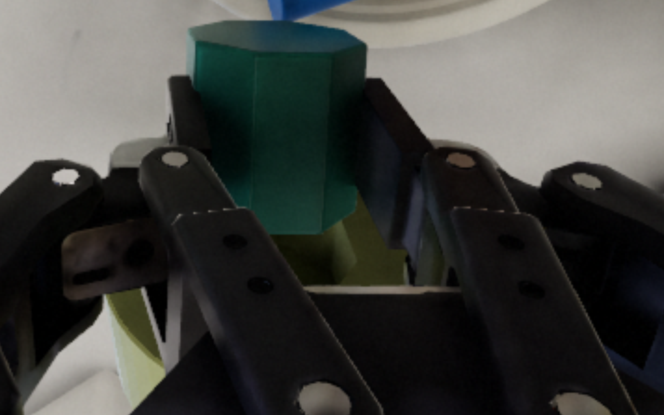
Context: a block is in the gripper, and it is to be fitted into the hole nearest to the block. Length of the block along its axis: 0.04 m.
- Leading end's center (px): (266, 199)
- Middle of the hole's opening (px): (264, 242)
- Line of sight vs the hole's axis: 40.7°
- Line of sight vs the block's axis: 66.2°
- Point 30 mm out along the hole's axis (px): (265, 152)
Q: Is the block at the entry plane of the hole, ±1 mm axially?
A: No
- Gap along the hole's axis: 14.4 mm
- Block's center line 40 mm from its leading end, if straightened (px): (267, 62)
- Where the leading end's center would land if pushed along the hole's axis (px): (265, 240)
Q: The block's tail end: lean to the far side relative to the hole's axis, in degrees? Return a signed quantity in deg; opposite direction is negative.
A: 22.4
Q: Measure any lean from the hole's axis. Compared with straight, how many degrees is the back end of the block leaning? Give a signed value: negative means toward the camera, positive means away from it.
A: +22.4°
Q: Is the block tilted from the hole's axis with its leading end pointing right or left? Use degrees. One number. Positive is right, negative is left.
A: -2.1
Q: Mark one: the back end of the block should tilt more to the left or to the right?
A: left
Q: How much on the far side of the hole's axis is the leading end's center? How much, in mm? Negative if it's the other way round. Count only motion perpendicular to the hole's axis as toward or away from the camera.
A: 0.5
